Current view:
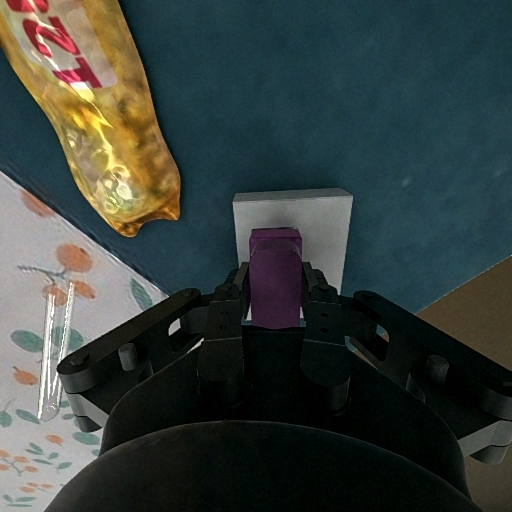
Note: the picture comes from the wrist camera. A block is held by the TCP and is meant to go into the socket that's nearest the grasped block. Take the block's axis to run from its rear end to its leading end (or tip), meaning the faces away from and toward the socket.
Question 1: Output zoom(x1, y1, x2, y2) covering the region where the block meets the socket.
zoom(190, 200, 360, 370)
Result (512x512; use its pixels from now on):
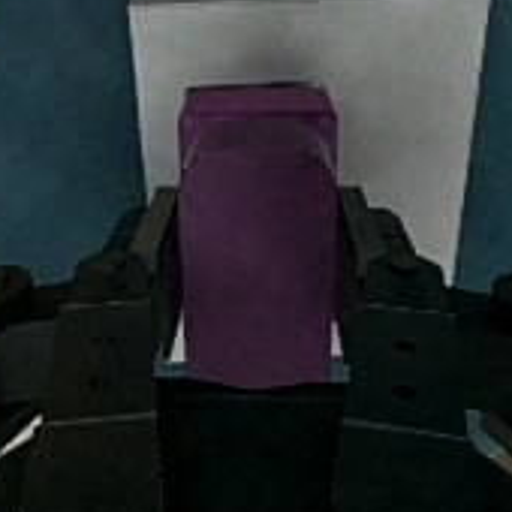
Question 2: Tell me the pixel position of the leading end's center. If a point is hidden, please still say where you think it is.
[258, 219]
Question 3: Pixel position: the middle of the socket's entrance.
[257, 208]
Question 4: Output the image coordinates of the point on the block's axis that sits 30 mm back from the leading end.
[257, 281]
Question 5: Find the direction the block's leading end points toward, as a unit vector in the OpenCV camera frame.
[0.08, -0.33, 0.94]
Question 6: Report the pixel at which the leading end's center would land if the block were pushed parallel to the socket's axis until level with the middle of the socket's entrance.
[256, 208]
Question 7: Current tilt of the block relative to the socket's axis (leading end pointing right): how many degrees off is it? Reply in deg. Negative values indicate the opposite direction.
4
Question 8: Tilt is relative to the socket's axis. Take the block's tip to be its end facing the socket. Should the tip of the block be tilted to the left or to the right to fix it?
The tip should be tilted to the left.
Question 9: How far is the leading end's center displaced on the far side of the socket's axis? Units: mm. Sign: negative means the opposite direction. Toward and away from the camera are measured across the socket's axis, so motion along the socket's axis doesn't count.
0
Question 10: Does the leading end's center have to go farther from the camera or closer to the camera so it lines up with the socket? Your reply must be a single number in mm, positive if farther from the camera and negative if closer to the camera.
0
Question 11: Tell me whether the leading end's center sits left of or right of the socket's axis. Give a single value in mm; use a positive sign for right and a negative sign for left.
0
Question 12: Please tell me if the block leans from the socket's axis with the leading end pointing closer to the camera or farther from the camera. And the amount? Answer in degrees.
farther, 8°
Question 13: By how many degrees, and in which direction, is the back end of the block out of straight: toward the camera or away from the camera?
8°, toward the camera
